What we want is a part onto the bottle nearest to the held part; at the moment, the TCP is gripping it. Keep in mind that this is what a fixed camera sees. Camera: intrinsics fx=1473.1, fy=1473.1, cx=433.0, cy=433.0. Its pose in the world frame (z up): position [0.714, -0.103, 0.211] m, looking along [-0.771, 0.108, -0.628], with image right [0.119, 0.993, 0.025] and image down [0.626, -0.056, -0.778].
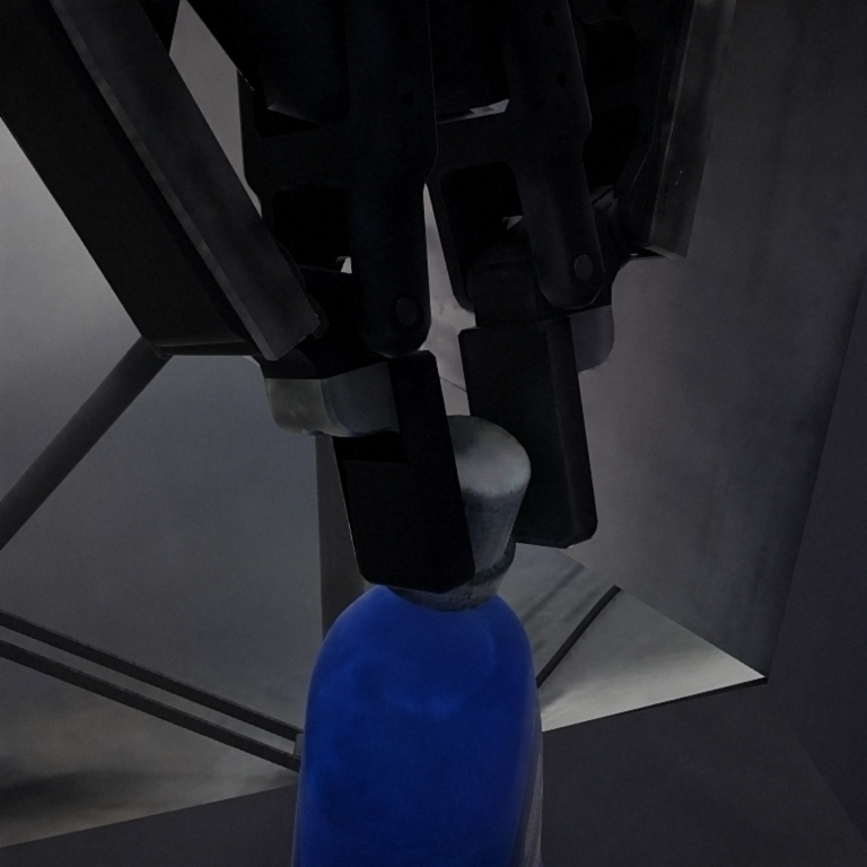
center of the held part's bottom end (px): [433, 556]
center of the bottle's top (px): [425, 615]
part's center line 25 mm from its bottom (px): [475, 452]
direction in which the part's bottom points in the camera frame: [-0.27, 0.72, 0.64]
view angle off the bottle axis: 44°
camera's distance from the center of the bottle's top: 25.5 cm
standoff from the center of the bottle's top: 7.6 mm
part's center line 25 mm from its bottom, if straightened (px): [437, 443]
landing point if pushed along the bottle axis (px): [432, 587]
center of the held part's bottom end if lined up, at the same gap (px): [426, 584]
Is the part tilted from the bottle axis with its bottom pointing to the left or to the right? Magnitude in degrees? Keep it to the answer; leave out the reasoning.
left, 14°
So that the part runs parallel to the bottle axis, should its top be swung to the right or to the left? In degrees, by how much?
left, 14°
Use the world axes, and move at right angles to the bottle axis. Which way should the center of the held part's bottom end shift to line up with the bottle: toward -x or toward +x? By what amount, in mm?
+x, 6.6 mm
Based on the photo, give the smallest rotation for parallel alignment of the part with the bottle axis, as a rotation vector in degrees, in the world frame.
[14, -4, 0]
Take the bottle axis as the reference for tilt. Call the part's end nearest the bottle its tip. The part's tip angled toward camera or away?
away
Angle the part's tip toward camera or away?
toward
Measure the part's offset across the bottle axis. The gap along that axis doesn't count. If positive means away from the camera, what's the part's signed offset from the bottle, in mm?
+6.9 mm
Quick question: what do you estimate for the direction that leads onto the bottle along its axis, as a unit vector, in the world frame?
[0.00, 0.00, -1.00]
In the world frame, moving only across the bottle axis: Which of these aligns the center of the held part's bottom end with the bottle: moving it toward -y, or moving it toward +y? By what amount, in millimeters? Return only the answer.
-y, 2.0 mm
